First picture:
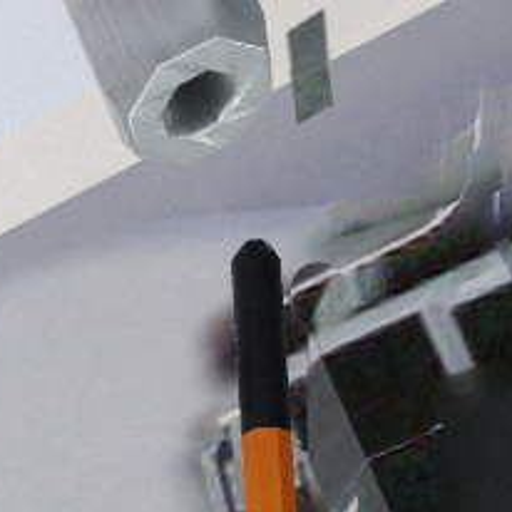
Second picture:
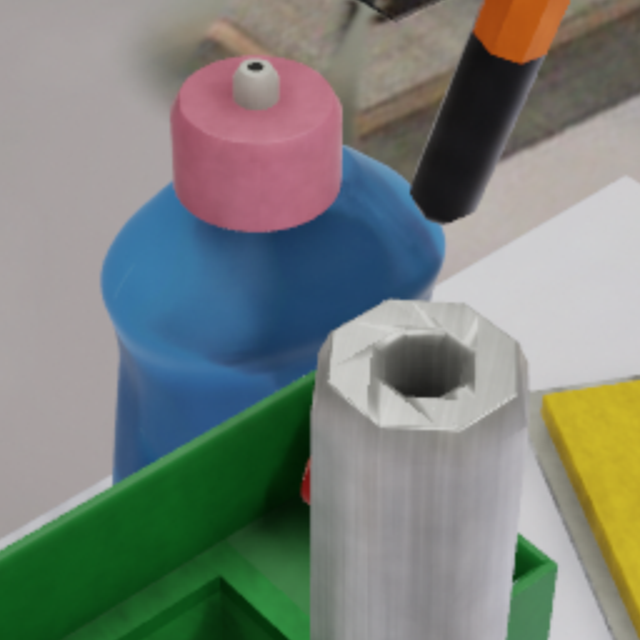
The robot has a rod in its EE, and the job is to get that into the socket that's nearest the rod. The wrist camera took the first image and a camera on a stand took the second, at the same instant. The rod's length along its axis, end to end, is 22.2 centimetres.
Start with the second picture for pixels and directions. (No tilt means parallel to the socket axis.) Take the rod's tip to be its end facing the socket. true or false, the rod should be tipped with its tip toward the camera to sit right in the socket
true
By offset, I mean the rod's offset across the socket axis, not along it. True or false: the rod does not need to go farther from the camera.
False
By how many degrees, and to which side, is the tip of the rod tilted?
12.1° to the left
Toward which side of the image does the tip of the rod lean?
Left
